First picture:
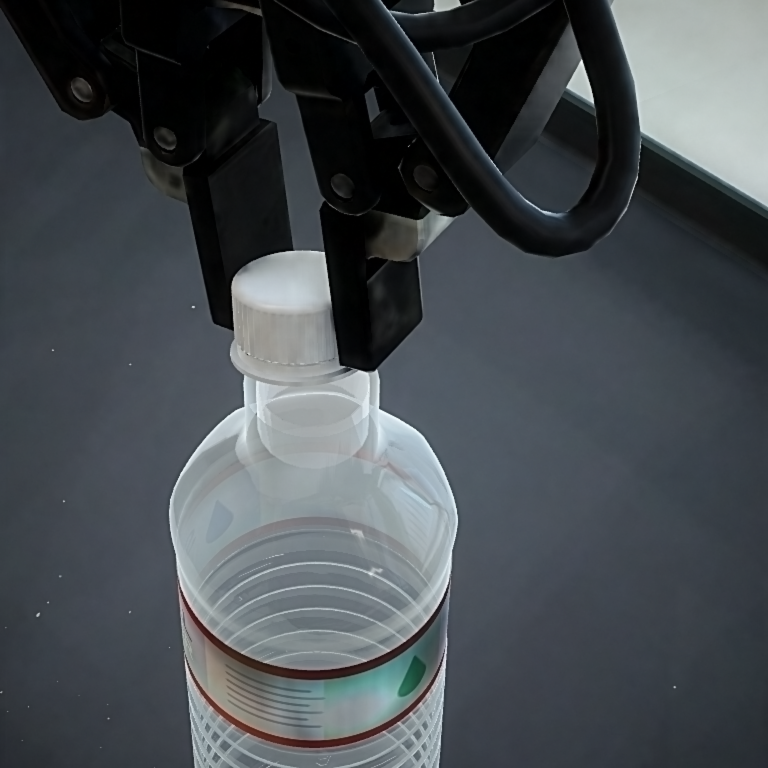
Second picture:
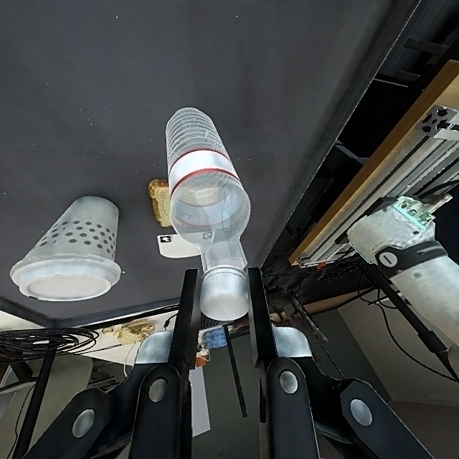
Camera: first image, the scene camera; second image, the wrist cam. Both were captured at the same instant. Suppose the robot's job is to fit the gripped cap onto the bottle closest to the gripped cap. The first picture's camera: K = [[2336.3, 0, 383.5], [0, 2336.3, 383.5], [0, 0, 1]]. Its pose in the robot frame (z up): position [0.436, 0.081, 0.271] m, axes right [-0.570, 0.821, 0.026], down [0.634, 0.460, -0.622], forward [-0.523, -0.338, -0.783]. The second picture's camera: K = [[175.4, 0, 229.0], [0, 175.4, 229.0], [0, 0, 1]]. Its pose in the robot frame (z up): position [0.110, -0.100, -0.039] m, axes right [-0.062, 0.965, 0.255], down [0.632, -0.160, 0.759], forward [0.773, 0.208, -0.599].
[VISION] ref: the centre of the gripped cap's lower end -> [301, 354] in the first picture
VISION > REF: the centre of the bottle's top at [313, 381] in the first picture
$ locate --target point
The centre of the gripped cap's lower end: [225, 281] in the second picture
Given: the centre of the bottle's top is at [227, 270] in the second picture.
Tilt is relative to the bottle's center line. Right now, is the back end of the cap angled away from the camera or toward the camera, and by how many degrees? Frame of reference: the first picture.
Away from the camera, 22 degrees
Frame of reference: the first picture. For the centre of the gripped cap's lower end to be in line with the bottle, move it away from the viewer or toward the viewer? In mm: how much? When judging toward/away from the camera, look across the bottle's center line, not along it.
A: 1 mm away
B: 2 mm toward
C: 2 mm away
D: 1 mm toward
B
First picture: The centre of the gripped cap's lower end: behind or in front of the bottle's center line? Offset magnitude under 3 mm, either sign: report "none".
none
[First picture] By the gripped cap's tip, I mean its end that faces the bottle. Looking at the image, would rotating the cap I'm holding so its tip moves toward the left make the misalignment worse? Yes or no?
No
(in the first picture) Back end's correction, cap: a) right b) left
a
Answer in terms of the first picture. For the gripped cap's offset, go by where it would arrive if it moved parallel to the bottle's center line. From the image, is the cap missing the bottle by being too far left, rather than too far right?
Yes
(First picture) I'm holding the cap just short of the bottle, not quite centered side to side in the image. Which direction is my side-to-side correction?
Rightward.
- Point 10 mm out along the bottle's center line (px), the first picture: [313, 349]
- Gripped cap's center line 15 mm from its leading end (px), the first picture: [298, 284]
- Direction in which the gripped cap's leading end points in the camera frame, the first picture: [0.03, 0.87, 0.49]
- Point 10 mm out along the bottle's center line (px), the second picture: [231, 286]
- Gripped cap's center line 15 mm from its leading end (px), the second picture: [224, 305]
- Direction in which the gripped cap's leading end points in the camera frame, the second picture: [-0.01, -0.57, 0.82]
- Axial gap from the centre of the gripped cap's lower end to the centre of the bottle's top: 6 mm
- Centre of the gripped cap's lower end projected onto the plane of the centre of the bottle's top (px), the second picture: [222, 271]
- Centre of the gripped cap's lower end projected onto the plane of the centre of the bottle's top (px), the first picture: [301, 375]
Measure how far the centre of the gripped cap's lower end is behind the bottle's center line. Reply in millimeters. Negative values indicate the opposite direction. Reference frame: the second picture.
0
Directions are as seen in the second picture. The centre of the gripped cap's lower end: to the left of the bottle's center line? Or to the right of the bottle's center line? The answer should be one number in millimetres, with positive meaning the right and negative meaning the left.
-3
